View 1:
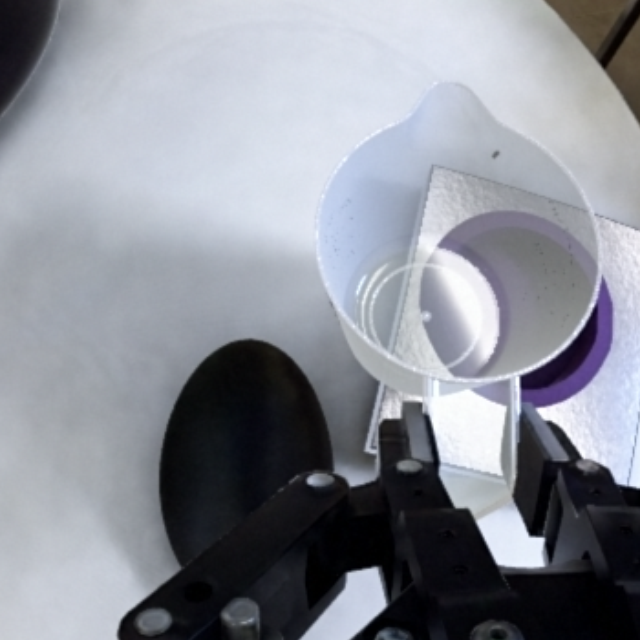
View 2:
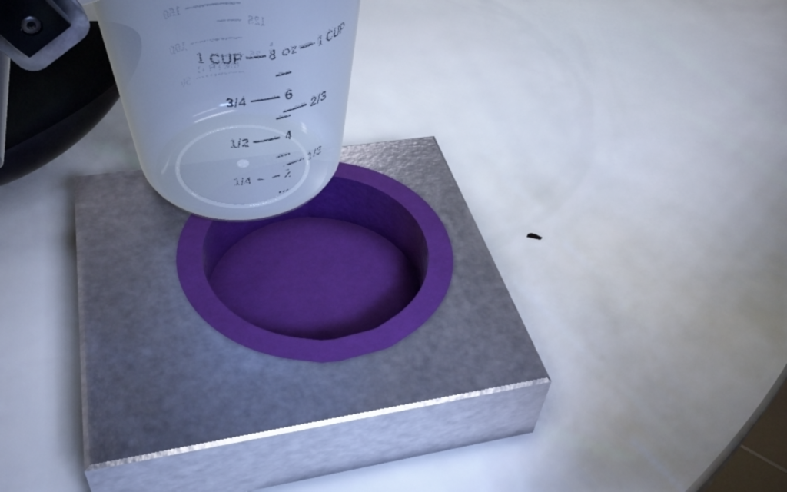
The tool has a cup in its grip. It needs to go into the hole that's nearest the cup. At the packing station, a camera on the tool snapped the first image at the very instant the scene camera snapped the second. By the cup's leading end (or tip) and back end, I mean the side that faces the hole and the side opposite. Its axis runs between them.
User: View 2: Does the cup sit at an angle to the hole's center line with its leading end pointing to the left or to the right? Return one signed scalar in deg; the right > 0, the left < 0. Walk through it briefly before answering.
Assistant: Leading end at (243, 165)
50 mm back along its center line: (233, 38)
If it were straight, that would be at (236, 42)
The difference has a component of 2.8 px to the left
At about 3.28 px/mm, that's 2.8 / 3.28 = 0.9 mm
Its back end leans asin(0.9 / 50) = 1° that way, so its leading end points to the right
So: 1
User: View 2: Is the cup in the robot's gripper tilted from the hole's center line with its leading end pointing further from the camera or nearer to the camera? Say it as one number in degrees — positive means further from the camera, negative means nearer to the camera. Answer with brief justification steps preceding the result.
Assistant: Leading end at (243, 165)
50 mm back along its center line: (233, 38)
If it were straight, that would be at (236, 42)
The difference has a component of 4.1 px further from the camera
At about 1.8 px/mm, that's 4.1 / 1.8 = 2.3 mm
Its back end leans asin(2.3 / 50) = 3° that way, so its leading end points nearer to the camera
So: -3
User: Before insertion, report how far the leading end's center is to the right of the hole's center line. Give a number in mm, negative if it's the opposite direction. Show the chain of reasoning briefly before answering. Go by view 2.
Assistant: Leading end at (243, 165), hole at (316, 249)
Gap along the axis ≈ 4.2 mm
Pushed straight in, it lands at (243, 174)
Its miss has a component of 70.8 px to the left
Scale that way ≈ 2.96 px/mm
Offset = 70.8 / 2.96 = 23.9 mm
So: -23.9
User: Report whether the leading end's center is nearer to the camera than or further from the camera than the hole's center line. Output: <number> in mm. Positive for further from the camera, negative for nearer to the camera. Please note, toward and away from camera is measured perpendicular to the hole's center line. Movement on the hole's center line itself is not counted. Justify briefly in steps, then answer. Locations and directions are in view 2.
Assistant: View 2: leading end at (243, 165), hole at (316, 249)
View 1: leading end at (425, 316), hole at (521, 305)
Let g be the gap along the axis, d the offset away from view 2's camera, and s the offset to the right in view 2
s ≈ -24.0 mm
In view 2 it looks 28.8 mm out along the axis: 0.69 g + 0.72 d + 0.04 s = 28.8
In view 1 it looks -21.9 mm across the axis (down is positive): -0.89 d - 0.47 s = -21.9
Solving: g = 4.2 mm, d = 37.3 mm
So: 37.3
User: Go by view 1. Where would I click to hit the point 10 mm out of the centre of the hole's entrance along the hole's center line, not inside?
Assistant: (529, 299)
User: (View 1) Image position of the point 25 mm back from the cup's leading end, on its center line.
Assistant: (434, 299)
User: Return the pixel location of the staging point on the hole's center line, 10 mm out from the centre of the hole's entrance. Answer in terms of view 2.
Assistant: (316, 227)
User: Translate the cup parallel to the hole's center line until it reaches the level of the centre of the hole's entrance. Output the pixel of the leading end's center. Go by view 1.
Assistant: (423, 319)
